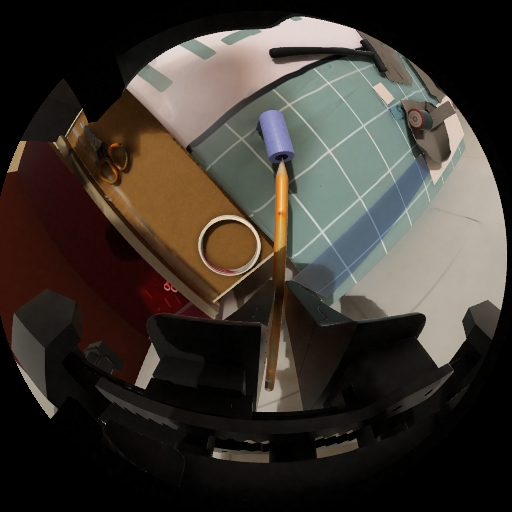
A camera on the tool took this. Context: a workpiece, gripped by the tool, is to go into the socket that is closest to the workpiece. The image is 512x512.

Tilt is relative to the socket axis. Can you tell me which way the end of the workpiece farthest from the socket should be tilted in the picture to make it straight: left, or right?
Right
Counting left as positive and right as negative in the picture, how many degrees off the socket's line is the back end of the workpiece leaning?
12°
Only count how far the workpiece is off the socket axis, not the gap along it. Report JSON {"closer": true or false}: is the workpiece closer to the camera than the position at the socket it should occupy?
{"closer": true}
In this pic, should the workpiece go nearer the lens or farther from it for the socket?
Farther
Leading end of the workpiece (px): [282, 157]
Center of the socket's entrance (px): [281, 157]
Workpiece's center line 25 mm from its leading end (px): [281, 194]
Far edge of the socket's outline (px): [282, 160]
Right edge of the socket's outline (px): [288, 156]
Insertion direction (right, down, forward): [-0.17, -0.98, -0.05]
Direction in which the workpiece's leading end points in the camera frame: [0.04, -1.00, -0.09]
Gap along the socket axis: 2 mm
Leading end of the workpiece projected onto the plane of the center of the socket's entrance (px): [281, 155]
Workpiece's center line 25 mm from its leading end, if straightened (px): [290, 193]
